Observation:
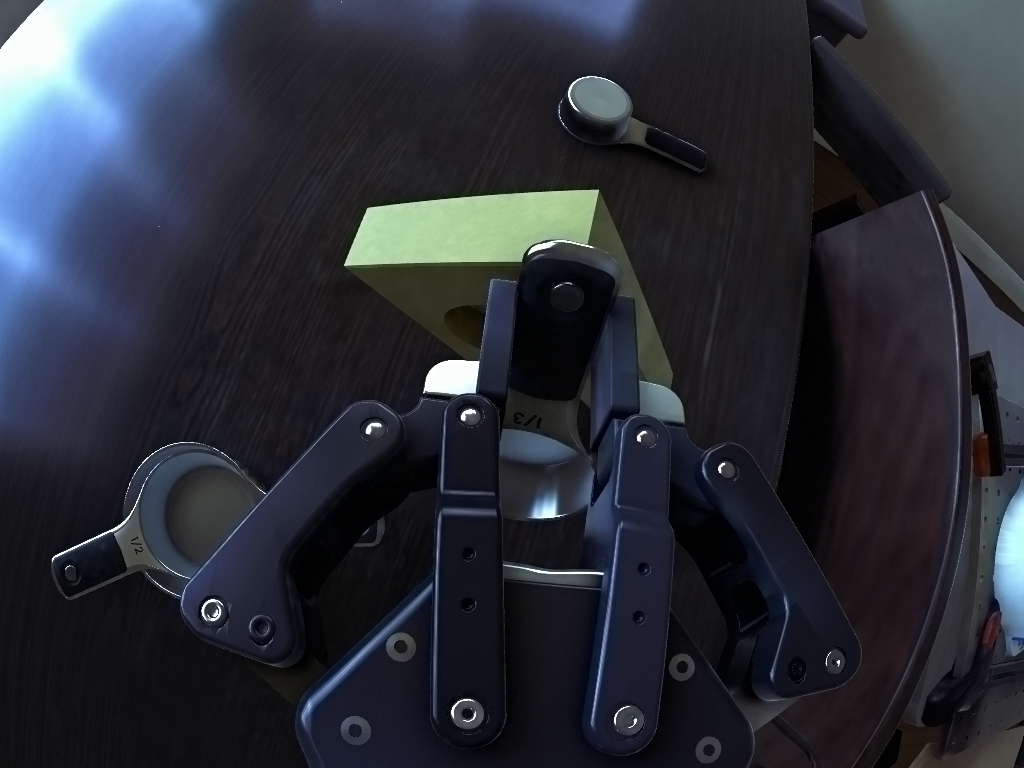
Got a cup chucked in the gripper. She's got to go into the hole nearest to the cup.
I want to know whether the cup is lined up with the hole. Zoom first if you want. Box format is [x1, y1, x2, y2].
[350, 190, 710, 550]
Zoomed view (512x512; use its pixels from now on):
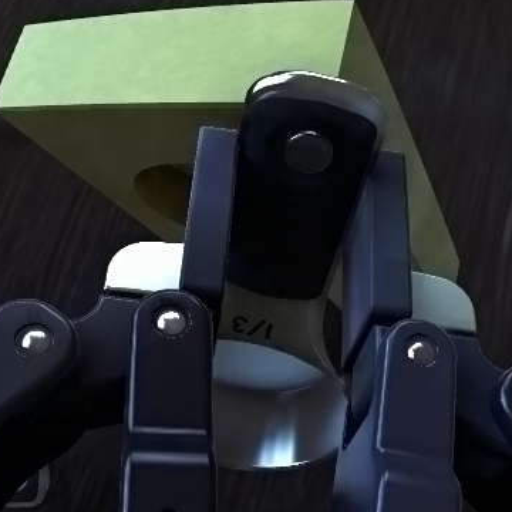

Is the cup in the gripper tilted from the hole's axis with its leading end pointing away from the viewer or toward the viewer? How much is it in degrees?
Away, 28°
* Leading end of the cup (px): [251, 331]
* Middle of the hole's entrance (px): [236, 211]
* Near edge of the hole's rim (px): [242, 171]
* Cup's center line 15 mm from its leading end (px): [243, 373]
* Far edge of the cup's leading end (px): [237, 384]
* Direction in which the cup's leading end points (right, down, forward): [0.17, -0.73, 0.67]
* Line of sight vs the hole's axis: 71°
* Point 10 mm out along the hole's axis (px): [228, 243]
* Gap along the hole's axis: 33.6 mm
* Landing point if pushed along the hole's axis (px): [278, 221]
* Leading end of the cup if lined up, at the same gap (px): [208, 320]
